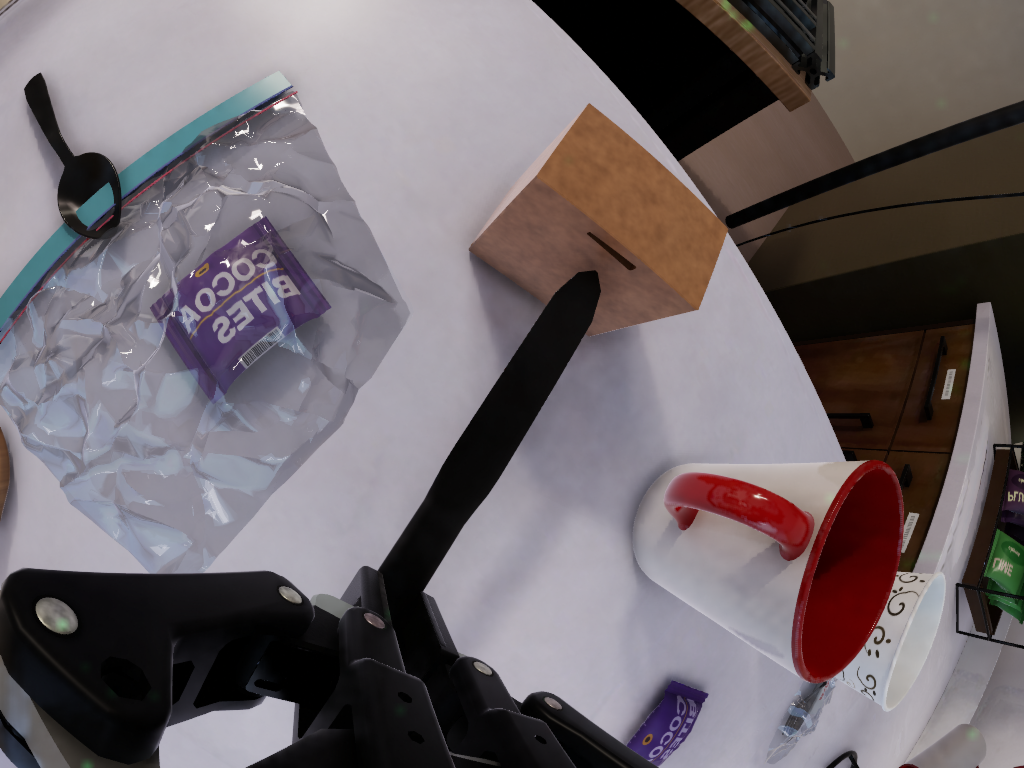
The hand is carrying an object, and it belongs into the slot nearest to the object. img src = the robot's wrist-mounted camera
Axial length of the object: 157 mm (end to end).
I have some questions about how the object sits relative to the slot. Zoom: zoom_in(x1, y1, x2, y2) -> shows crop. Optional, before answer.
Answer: zoom_in(430, 150, 690, 410)
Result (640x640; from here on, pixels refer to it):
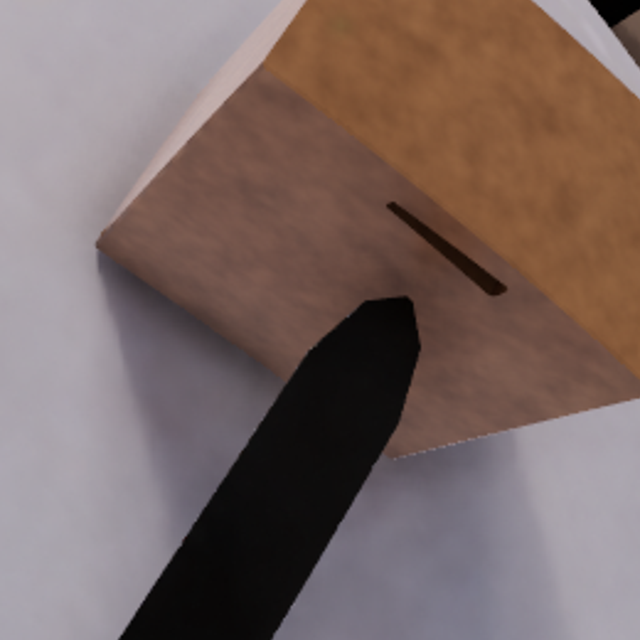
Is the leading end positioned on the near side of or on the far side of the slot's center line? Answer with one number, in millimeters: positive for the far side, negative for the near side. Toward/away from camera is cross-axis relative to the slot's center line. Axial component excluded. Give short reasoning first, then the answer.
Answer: Leading end at (409, 298), slot at (444, 250)
Gap along the axis ≈ 3.1 mm
Pushed straight in, it lands at (418, 281)
Its miss has a component of 39.6 px to the far side
Scale that way ≈ 3.9 px/mm
Offset = 39.6 / 3.9 = 10.2 mm
Final answer: +10.2
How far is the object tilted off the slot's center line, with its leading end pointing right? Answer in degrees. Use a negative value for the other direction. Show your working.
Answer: Leading end at (409, 298)
50 mm back along its center line: (215, 604)
If it were straight, that would be at (237, 616)
The difference has a component of 25.1 px left
At about 8.18 px/mm, that's 25.1 / 8.18 = 3.1 mm
Its rear end leans asin(3.1 / 50) = 4° that way, so its leading end points right
Final answer: +4
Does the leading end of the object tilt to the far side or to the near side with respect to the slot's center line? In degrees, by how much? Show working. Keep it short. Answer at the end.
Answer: If it were straight, the object would be seen about 60° from end-on
It's seen about 61° from end-on
Its rear end leans 61 - 60 = 1° to the far side, so its leading end points to the near side
Final answer: 1° to the near side
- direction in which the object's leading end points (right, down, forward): [0.53, -0.82, 0.20]
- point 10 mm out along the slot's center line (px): (413, 308)
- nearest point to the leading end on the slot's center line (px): (434, 268)
